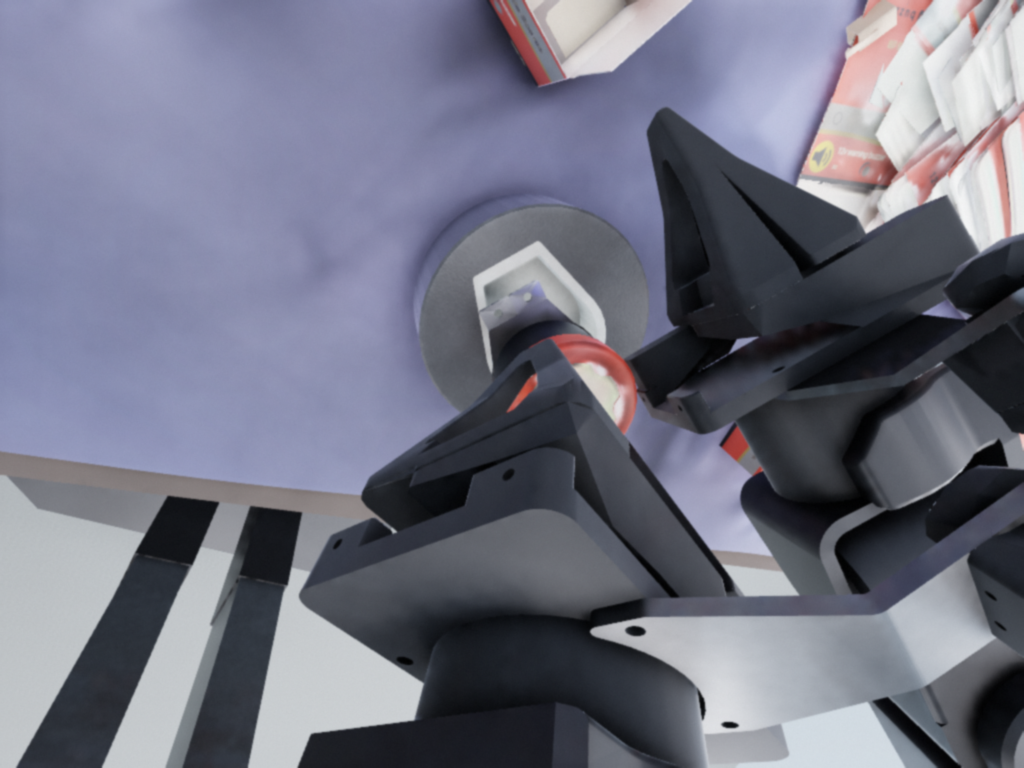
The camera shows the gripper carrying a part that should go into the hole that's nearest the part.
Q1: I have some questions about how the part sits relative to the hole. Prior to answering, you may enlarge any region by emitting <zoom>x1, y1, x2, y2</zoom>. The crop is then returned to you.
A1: <zoom>380, 200, 680, 500</zoom>
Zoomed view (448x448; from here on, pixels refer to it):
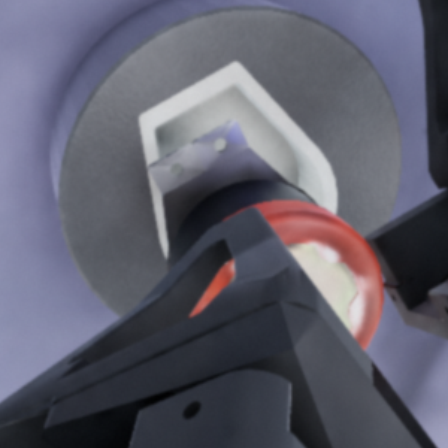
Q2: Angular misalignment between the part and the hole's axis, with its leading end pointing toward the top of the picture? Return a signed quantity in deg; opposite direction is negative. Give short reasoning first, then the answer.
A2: Leading end at x=239, y=237
10 mm back along its center line: x=248, y=249
If it were straight, that would be at x=250, y=252
The difference has a component of 3.0 px toward the top of the picture
At about 3.16 px/mm, that's 3.0 / 3.16 = 0.9 mm
Its back end leans asin(0.9 / 10) = 5° that way, so its leading end points toward the bottom of the picture
Answer: -5
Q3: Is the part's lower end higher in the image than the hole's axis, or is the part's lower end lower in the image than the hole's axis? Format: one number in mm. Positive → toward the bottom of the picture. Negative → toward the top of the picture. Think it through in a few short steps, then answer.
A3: Leading end at x=239, y=237, hole at x=239, y=195
Gap along the axis ≈ 30.0 mm
Pushed straight in, it lands at x=213, y=200
Its miss has a component of 3.3 px toward the bottom of the picture
Scale that way ≈ 2.79 px/mm
Offset = 3.3 / 2.79 = 1.2 mm
Answer: 1.2
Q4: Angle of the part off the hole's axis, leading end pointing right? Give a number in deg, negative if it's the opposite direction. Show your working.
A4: Leading end at x=239, y=237
10 mm back along its center line: x=248, y=249
If it were straight, that would be at x=250, y=252
The difference has a component of 2.0 px left
At about 3.37 px/mm, that's 2.0 / 3.37 = 0.6 mm
Its back end leans asin(0.6 / 10) = 3° that way, so its leading end points right
Answer: 3
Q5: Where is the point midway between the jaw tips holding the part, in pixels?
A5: x=290, y=293
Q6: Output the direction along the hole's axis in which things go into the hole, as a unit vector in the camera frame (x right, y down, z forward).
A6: [-0.24, -0.46, 0.86]
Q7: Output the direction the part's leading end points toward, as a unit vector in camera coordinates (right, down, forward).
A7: [-0.18, -0.38, 0.91]
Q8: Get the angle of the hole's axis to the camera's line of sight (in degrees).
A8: 28 deg
